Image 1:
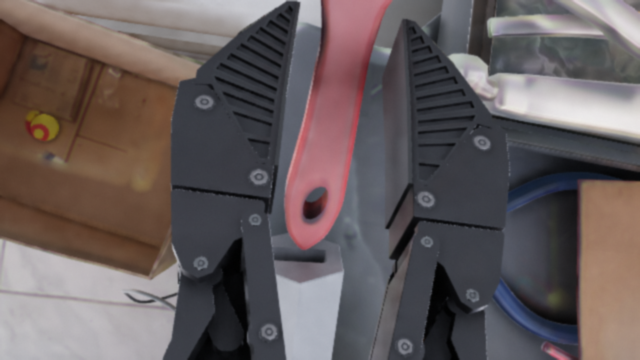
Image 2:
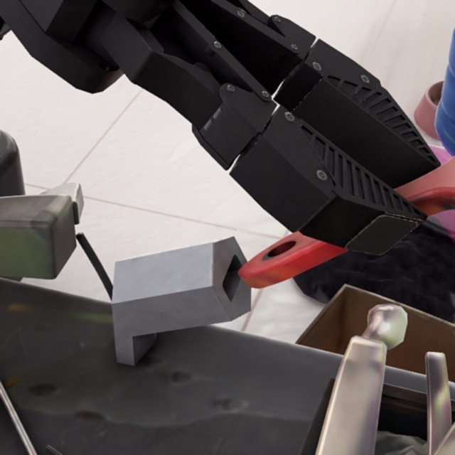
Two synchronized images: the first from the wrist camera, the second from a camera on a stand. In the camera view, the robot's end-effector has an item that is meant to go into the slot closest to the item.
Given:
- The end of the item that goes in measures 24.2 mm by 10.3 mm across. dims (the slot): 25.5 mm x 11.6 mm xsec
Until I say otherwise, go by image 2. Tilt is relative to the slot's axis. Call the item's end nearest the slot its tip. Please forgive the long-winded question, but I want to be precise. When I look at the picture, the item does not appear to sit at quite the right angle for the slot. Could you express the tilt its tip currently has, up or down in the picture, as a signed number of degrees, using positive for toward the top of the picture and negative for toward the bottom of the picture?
-12°
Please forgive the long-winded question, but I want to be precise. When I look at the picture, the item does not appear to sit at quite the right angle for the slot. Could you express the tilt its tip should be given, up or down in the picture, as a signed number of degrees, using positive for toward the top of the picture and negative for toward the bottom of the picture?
+12°
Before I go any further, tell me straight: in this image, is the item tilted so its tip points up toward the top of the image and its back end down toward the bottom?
No
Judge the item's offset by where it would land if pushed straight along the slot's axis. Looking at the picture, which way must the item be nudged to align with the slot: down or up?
Up
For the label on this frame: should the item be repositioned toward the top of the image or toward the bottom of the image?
Top
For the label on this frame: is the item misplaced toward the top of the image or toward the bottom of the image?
Bottom
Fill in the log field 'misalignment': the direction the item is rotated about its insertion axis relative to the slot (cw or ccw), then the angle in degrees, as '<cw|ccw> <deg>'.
cw 2
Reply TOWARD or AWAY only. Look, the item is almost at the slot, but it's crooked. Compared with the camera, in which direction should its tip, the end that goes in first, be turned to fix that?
TOWARD
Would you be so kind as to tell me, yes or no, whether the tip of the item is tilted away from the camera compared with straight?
Yes
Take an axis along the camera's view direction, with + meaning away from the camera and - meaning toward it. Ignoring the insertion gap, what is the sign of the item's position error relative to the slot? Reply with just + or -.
-
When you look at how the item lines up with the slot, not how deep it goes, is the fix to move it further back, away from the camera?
Yes
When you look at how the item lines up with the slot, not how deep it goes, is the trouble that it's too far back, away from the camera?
No
